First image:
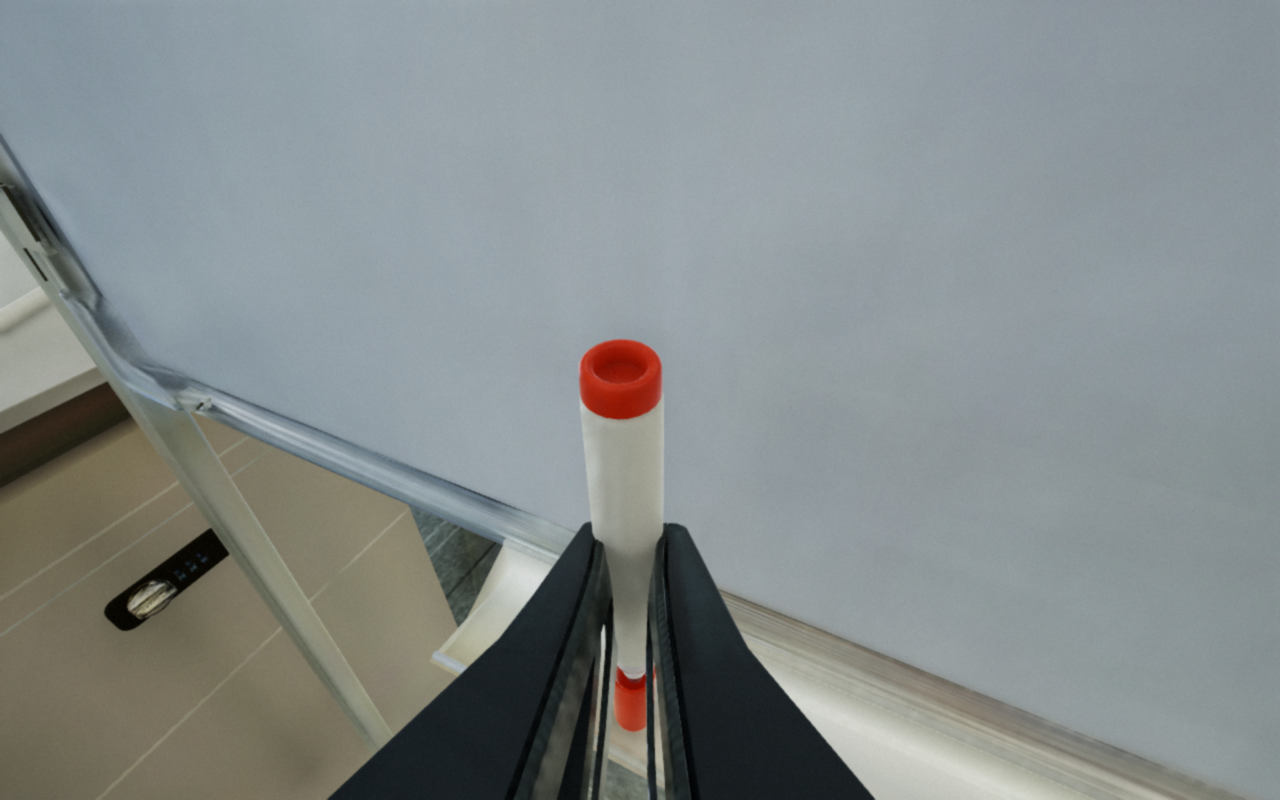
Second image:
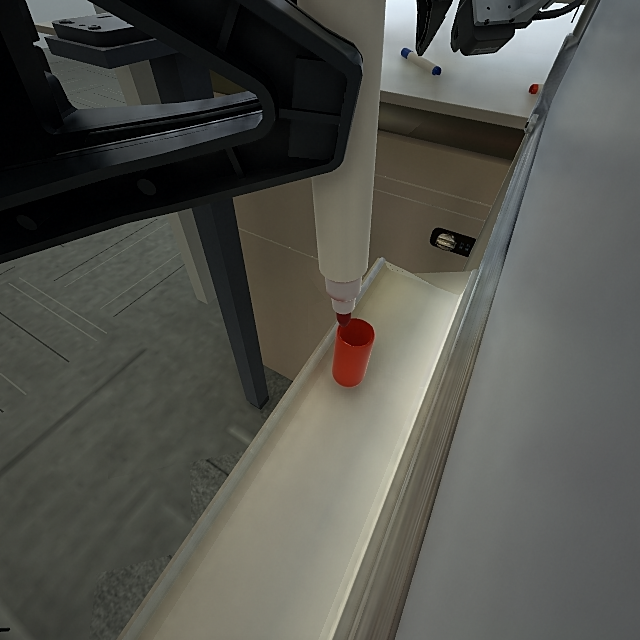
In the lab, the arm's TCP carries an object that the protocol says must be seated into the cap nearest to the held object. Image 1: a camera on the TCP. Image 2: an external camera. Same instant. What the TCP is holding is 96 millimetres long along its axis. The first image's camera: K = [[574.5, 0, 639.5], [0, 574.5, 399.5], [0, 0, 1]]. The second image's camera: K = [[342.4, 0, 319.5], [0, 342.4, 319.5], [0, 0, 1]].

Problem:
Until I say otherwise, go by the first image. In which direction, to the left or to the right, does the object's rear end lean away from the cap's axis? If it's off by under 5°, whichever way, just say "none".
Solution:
none
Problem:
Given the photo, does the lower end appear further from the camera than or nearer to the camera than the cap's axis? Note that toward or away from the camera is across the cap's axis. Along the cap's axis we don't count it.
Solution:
nearer
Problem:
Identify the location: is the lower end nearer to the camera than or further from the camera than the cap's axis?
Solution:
nearer
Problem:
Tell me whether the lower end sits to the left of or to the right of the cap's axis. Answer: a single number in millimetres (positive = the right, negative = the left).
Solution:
0.2
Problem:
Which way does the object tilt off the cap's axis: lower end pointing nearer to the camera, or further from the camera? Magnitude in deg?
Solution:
4.4° further
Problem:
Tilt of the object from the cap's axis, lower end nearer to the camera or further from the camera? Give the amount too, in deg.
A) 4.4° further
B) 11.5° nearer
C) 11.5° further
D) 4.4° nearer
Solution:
A
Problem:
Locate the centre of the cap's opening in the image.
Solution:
[633, 670]
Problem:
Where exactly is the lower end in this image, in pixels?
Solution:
[634, 679]
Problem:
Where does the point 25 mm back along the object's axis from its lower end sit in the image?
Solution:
[632, 631]
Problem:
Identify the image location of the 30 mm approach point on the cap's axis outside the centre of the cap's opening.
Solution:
[631, 601]
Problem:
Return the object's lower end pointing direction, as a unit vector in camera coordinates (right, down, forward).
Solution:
[0.01, 0.73, 0.69]
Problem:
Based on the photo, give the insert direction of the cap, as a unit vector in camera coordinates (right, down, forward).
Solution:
[0.01, 0.78, 0.63]
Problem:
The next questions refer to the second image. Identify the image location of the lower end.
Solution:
[343, 325]
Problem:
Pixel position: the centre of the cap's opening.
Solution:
[355, 332]
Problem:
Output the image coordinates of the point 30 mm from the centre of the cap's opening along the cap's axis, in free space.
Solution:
[370, 241]
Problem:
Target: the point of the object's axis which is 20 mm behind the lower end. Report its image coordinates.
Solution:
[343, 267]
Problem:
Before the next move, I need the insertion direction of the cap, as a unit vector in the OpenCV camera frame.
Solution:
[-0.02, 0.66, 0.75]
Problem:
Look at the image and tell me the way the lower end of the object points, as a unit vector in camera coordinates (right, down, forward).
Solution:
[0.06, 0.66, 0.75]
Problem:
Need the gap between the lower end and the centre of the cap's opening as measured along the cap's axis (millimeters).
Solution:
3.0
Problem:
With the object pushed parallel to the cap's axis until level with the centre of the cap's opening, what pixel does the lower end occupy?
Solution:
[342, 332]
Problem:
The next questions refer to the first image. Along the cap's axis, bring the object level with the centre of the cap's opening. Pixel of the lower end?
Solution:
[635, 685]
